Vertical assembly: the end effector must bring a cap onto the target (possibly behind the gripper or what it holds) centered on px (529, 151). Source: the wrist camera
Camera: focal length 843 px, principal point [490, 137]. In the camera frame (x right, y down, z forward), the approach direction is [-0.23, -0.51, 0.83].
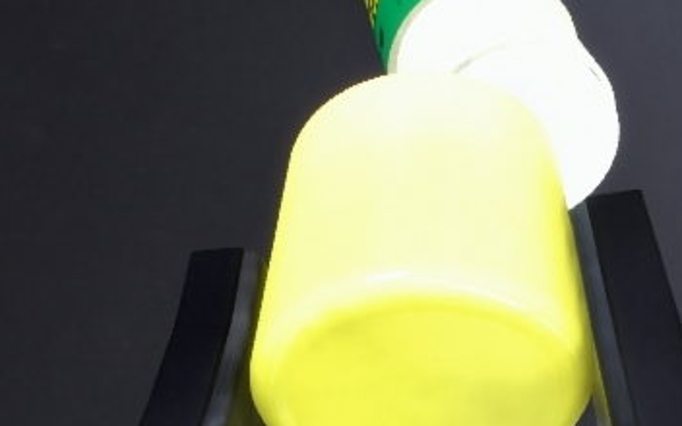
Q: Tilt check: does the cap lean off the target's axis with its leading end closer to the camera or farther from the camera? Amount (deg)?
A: Closer, 3 degrees
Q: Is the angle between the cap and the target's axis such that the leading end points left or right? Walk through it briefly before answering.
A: Leading end at [426, 182]
20 mm back along its center line: [425, 318]
If it were straight, that would be at [461, 299]
The difference has a component of 42.2 px left
At about 10.48 px/mm, that's 42.2 / 10.48 = 4.0 mm
Its tail end leans asin(4.0 / 20) = 12° that way, so its leading end points right
Answer: Right
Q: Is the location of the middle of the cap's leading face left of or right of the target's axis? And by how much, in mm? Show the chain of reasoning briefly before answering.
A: Leading end at [426, 182], target at [529, 151]
Gap along the axis ≈ 8.0 mm
Pushed straight on, it lands at [414, 146]
Its miss has a component of 103.8 px left
Scale that way ≈ 7.98 px/mm
Offset = 103.8 / 7.98 = 13.0 mm
Answer: Left, 13.0 mm
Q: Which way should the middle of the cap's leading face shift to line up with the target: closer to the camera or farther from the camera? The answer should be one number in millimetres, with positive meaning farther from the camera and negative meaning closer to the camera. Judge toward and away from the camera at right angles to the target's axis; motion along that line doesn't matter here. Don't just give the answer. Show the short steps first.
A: Leading end at [426, 182], target at [529, 151]
Gap along the axis ≈ 8.0 mm
Pushed straight on, it lands at [414, 146]
Its miss has a component of 48.7 px closer to the camera
Scale that way ≈ 6.58 px/mm
Offset = 48.7 / 6.58 = 7.4 mm
Answer: 7.4
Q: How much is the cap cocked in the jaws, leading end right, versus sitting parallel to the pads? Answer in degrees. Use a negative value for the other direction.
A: 1
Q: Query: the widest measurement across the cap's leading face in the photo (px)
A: 270 px
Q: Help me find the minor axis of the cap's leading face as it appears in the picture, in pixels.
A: 205 px
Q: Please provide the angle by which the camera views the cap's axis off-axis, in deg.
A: 41 degrees
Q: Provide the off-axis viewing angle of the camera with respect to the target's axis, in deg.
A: 36 degrees
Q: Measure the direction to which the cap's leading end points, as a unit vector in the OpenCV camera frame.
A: [-0.06, -0.61, 0.79]
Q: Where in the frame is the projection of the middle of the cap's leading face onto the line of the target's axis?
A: [547, 186]
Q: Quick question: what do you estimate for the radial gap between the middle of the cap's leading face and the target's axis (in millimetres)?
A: 15.0 mm
